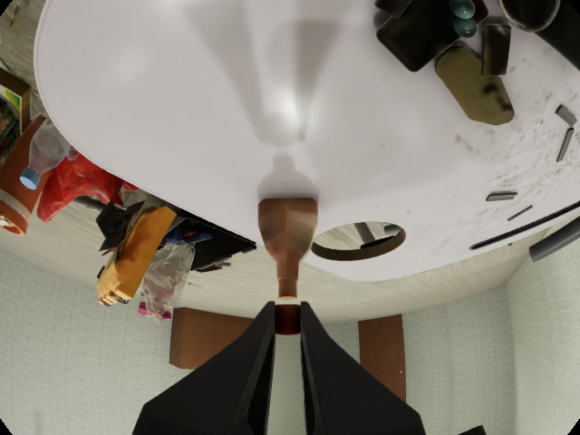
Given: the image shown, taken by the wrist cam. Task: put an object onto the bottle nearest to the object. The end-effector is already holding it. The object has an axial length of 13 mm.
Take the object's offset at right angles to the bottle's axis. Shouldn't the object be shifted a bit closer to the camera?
No
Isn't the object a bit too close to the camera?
Yes
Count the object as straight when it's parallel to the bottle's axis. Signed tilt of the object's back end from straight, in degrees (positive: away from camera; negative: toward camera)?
+11.6°
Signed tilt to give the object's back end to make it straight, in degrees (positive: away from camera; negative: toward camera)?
-11.6°
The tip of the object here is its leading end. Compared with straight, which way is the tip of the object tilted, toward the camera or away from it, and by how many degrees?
Toward the camera, 11.6°
